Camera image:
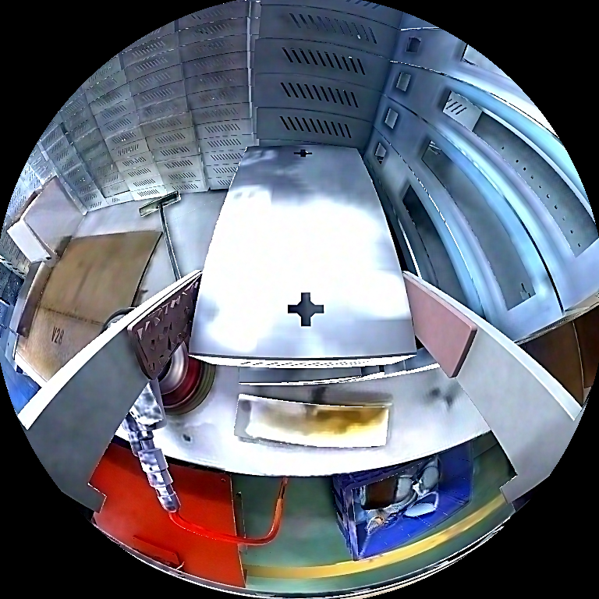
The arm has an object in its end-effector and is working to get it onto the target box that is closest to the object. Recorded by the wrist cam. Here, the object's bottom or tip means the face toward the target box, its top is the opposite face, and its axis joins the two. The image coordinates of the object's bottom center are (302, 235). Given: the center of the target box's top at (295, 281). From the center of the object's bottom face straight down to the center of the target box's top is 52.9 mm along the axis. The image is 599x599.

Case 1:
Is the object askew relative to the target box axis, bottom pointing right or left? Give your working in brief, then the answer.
Bottom at (302, 235)
20 mm back along its center line: (302, 212)
If it were straight, that would be at (305, 212)
The difference has a component of 3.1 px left
At about 1.75 px/mm, that's 3.1 / 1.75 = 1.8 mm
Its top leans asin(1.8 / 20) = 5° that way, so its bottom points right
Final answer: Right

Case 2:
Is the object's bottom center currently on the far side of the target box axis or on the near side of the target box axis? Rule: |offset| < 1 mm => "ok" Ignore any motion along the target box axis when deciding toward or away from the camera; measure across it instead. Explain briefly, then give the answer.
Bottom at (302, 235), target box at (295, 281)
Gap along the axis ≈ 52.9 mm
Pushed straight on, it lands at (295, 276)
Its miss has a component of 4.6 px to the far side
Scale that way ≈ 1.01 px/mm
Offset = 4.6 / 1.01 = 4.6 mm
Final answer: Far side

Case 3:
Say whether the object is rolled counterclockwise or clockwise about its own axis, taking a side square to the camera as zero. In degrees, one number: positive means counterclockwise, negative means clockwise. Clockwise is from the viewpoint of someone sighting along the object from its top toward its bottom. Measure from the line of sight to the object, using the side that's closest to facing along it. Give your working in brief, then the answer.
Across its bottom, its midline runs from (232, 237) to (370, 237)
Square to the camera, that would run from (233, 236) to (370, 238)
So it's rolled about 1° counterclockwise
Final answer: +1

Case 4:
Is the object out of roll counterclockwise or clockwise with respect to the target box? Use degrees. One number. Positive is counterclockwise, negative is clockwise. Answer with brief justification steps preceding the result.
Across its bottom, its midline runs from (232, 237) to (370, 237)
Matched to the target box, that would run from (232, 240) to (369, 234)
So it's rolled about 4° clockwise
Final answer: -4

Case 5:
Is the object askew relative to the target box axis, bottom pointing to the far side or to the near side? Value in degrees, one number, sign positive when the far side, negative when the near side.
+2
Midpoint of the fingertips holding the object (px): (302, 289)
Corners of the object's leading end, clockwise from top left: (251, 172), (351, 172), (391, 363), (212, 363)
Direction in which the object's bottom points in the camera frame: [0.00, 0.41, 0.91]
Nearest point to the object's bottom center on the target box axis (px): (302, 240)
